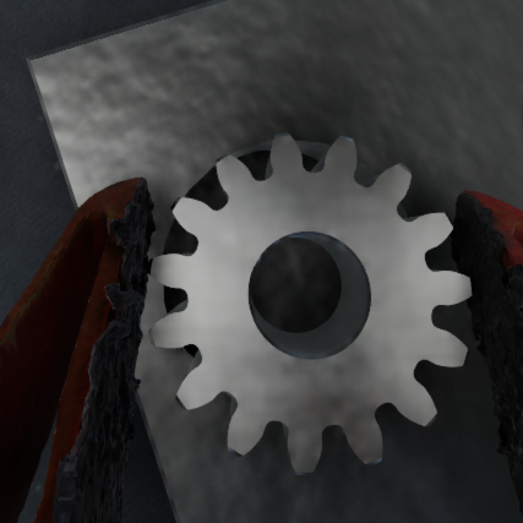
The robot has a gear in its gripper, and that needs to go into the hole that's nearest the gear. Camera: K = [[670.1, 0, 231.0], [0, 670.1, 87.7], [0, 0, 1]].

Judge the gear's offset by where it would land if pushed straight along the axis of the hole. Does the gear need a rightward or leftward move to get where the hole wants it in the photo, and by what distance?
Rightward, 1.8 mm
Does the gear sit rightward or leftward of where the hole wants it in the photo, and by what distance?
Leftward, 1.8 mm
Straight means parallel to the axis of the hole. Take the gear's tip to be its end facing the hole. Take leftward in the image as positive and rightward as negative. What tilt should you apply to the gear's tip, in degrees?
9°
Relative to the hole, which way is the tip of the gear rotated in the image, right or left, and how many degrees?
Right, 9 degrees
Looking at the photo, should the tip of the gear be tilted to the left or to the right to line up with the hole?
To the left.
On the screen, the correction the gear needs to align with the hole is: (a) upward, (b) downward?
(a) upward
